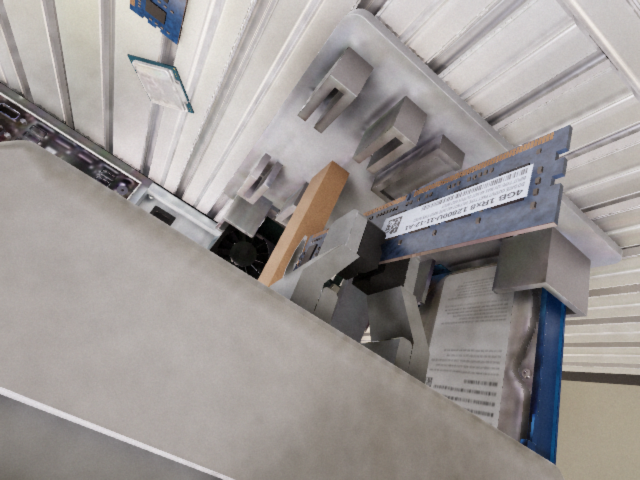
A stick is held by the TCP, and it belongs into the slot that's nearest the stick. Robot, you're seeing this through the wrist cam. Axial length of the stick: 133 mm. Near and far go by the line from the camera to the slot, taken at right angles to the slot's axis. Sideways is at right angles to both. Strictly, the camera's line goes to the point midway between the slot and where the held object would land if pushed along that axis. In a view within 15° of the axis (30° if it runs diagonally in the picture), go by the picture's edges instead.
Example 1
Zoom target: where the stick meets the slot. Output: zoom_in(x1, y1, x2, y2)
zoom_in(260, 150, 460, 350)
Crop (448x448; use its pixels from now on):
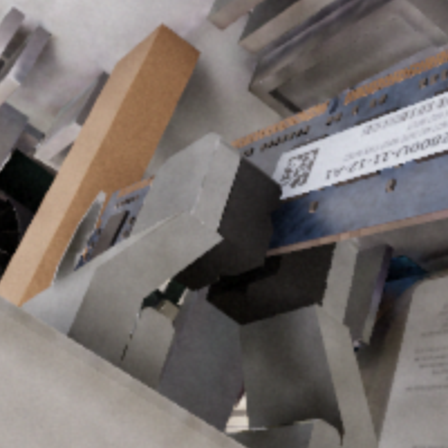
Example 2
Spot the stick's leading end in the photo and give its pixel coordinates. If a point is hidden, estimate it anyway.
(89, 244)
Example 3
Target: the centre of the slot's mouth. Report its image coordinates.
(76, 247)
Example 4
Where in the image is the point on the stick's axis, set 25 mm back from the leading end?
(142, 227)
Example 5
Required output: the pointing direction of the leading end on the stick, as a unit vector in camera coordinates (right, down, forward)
[-0.50, 0.19, 0.85]
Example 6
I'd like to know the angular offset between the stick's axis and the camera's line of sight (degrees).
28
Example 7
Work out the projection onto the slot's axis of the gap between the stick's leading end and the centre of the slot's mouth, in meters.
0.0106
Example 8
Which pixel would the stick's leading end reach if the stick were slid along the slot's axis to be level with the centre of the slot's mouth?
(71, 253)
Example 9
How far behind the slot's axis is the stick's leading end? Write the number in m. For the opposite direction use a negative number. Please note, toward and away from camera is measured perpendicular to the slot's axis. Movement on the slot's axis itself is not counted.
-0.0020
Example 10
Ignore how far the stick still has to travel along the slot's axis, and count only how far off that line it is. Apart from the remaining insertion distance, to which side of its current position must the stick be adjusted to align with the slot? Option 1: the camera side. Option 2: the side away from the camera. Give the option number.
2
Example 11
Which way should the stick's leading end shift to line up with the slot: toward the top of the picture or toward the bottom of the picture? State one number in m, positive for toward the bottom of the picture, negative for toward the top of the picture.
-0.0008
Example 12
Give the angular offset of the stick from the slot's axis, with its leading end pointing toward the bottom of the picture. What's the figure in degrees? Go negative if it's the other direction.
-4
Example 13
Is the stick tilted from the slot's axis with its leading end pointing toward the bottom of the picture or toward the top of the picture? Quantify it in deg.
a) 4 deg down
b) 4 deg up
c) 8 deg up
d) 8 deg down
b
